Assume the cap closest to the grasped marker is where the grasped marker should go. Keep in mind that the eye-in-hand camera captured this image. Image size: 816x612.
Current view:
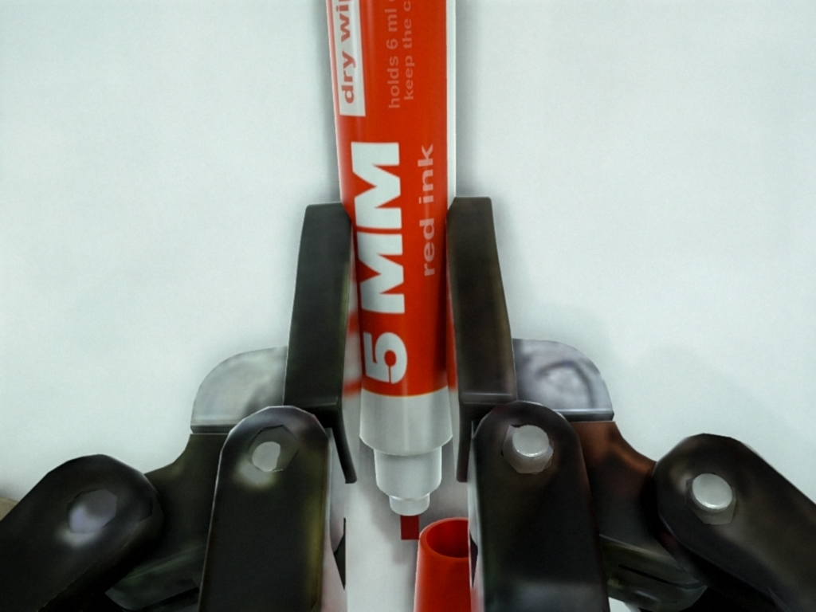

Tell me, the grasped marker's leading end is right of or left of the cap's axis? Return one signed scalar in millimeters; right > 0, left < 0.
-8.7

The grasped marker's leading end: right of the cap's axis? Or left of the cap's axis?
Left

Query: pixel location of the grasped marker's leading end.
(410, 534)

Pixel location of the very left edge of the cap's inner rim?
(426, 538)

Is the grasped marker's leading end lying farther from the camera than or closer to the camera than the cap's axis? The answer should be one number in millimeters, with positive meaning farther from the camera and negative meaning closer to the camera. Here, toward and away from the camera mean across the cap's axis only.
-3.6

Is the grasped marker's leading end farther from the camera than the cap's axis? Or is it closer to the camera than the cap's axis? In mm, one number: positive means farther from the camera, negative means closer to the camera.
-3.6

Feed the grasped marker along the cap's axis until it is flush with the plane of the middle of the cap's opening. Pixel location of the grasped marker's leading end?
(411, 550)

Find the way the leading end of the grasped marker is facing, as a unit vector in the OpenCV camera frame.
[0.03, 0.94, 0.34]

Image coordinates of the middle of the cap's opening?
(459, 538)

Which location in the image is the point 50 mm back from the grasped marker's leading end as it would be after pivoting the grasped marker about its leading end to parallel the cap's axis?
(401, 257)

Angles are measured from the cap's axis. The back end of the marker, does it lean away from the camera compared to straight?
No

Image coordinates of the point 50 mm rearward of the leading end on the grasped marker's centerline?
(400, 263)

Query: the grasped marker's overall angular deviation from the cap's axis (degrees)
4.3°
